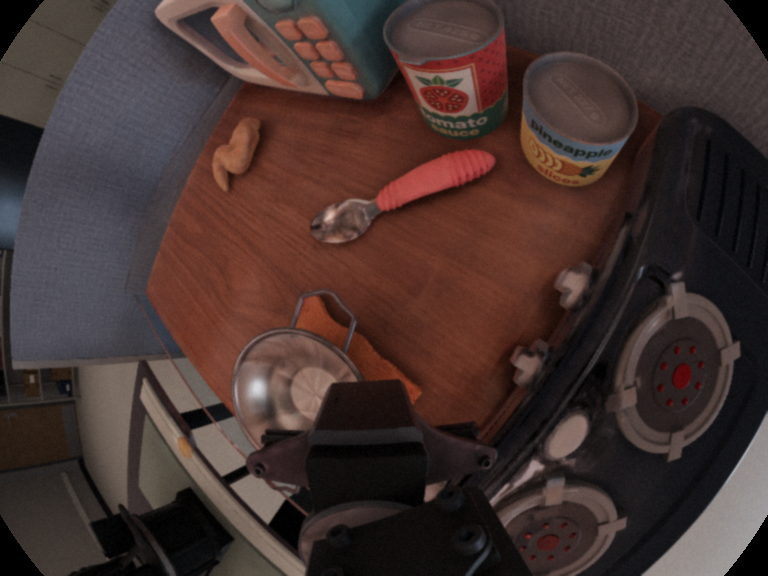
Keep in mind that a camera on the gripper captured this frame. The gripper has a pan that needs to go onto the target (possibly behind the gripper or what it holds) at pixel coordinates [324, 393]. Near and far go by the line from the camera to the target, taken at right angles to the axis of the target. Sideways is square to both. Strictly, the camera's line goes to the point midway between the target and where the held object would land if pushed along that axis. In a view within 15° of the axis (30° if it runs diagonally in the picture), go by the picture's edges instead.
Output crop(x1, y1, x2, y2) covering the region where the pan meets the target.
crop(160, 250, 470, 560)
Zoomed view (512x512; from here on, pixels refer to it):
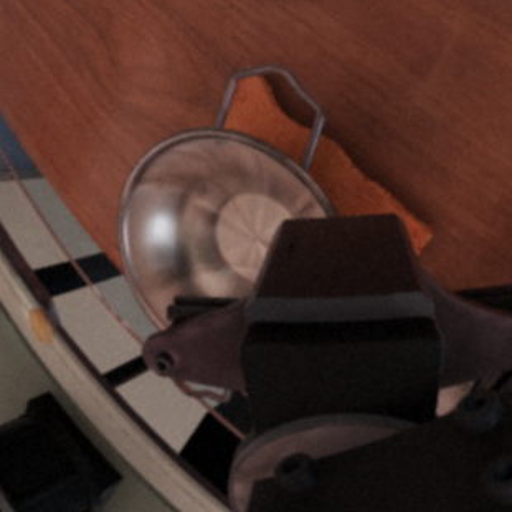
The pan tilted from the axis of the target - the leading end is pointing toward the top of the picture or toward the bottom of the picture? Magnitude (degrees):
up, 7°
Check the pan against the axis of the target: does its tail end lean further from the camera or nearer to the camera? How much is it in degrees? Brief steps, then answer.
If it were straight, the pan would be seen about 36° from end-on
It's seen about 32° from end-on
Its tail end leans 36 - 32 = 4° nearer to the camera, so its leading end points further from the camera
Answer: nearer, 4°
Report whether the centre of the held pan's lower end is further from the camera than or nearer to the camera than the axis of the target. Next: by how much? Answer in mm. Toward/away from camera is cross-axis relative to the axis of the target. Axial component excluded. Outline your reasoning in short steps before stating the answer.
Leading end at (257, 238), target at (271, 236)
Gap along the axis ≈ 9.2 mm
Pushed straight on, it lands at (269, 234)
Its miss has a component of 0.8 px further from the camera
Scale that way ≈ 1.9 px/mm
Offset = 0.8 / 1.9 = 0.4 mm
Answer: further, 0.4 mm
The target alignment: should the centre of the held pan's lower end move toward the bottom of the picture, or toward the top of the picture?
down
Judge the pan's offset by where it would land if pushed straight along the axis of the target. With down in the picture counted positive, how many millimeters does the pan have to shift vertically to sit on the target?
1.5 mm
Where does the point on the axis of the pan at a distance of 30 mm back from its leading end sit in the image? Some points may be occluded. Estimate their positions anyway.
(222, 263)
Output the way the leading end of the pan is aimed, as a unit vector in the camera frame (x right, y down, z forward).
[0.23, 0.00, 0.97]
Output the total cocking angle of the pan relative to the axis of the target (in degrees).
8°
